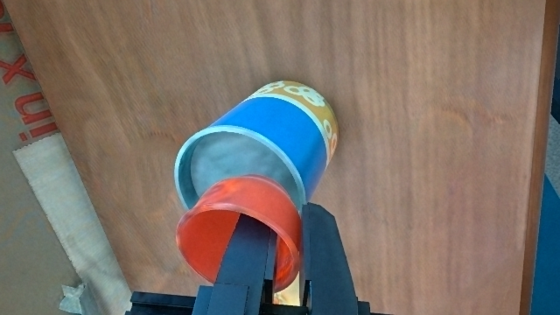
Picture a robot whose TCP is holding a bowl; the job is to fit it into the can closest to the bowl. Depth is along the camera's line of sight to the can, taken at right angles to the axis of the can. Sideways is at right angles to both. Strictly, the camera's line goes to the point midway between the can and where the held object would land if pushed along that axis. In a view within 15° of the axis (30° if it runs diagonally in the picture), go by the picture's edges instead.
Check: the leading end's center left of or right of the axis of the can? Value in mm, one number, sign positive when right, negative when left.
10

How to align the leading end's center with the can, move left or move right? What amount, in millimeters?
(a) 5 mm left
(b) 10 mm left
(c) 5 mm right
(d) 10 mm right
b

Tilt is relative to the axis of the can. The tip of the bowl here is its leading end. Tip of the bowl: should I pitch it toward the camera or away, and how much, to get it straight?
Away, 3°

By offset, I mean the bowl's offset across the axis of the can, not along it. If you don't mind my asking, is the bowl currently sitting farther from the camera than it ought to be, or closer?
closer

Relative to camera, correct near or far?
Far
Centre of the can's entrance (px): (235, 193)
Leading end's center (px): (259, 199)
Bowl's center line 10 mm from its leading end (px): (252, 214)
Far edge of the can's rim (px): (208, 230)
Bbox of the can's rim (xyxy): [178, 132, 299, 247]
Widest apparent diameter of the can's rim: 133 px
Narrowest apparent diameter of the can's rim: 101 px
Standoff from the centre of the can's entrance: 3 mm
